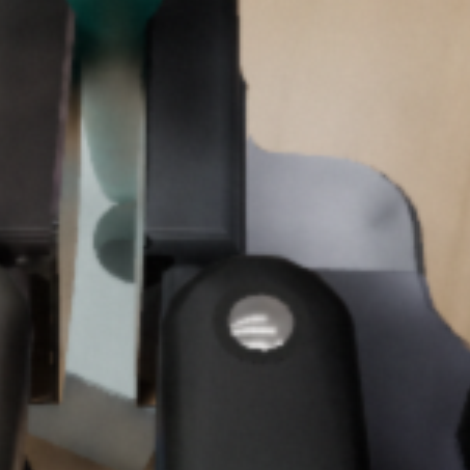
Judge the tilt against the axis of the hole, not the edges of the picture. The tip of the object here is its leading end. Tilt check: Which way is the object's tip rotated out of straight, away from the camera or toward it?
The tip is rotated 16.1° away from the camera.

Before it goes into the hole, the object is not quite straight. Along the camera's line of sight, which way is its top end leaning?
Toward the camera

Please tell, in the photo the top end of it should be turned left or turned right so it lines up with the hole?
right

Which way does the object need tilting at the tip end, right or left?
Left

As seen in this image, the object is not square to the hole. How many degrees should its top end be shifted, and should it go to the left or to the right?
1.8 degrees, to the right

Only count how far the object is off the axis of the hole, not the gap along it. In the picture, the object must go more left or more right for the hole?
More right

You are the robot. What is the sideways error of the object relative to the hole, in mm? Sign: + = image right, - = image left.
-4.5 mm

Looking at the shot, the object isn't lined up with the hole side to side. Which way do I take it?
Right

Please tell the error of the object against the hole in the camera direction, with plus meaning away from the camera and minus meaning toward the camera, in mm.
+4.1 mm
